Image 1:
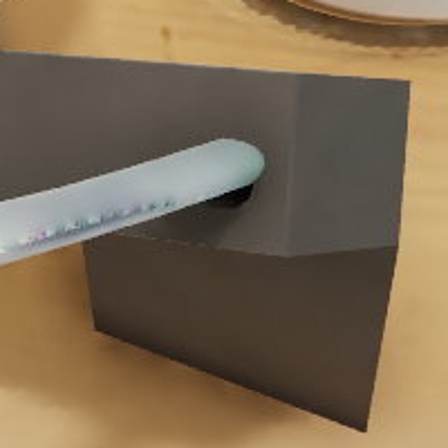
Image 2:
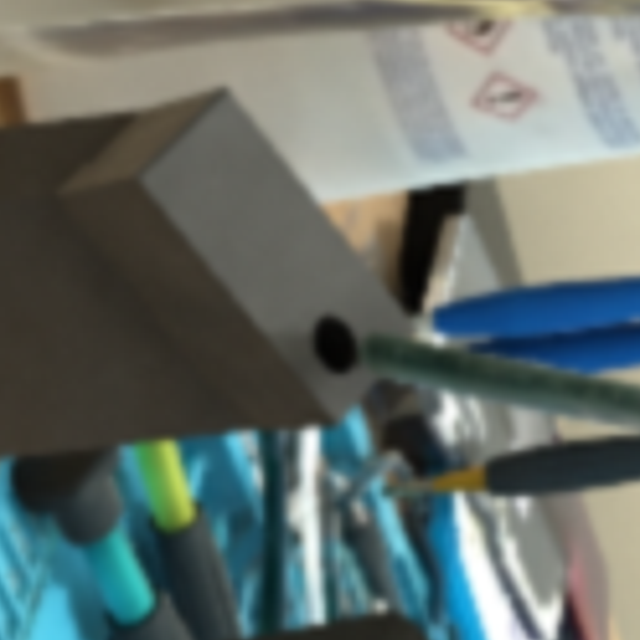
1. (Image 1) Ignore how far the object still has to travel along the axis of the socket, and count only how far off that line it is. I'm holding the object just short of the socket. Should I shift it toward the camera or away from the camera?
I should shift it away from the camera.

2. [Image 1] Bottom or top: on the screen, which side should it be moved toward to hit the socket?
bottom

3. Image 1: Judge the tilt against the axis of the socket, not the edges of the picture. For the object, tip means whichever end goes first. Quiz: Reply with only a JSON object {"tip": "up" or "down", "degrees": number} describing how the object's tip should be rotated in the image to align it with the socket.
{"tip": "down", "degrees": 8.6}

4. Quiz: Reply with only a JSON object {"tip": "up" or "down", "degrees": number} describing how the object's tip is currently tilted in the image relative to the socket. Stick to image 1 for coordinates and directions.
{"tip": "up", "degrees": 8.6}

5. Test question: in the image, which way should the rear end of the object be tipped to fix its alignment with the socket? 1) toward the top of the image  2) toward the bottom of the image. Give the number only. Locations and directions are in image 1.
1

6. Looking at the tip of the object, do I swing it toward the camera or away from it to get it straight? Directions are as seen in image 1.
Toward
